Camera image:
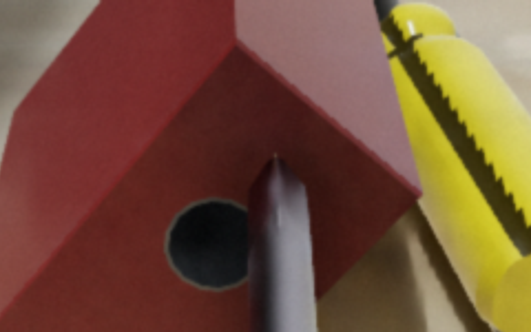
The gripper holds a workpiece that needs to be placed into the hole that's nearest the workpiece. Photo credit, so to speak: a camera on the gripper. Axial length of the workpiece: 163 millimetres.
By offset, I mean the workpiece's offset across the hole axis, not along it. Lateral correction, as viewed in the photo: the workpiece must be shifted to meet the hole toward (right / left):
Left
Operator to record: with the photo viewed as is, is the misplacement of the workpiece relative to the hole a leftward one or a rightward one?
Rightward
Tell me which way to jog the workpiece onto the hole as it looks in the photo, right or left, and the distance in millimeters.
Left, 5.2 millimeters
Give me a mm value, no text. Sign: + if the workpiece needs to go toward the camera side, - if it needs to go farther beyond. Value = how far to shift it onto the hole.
-7.8
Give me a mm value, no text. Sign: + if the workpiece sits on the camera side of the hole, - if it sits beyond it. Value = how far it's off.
7.8
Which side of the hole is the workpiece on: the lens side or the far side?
the lens side
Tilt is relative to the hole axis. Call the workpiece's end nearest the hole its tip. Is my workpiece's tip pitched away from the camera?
No.
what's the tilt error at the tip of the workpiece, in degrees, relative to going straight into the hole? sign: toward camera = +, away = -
+4°
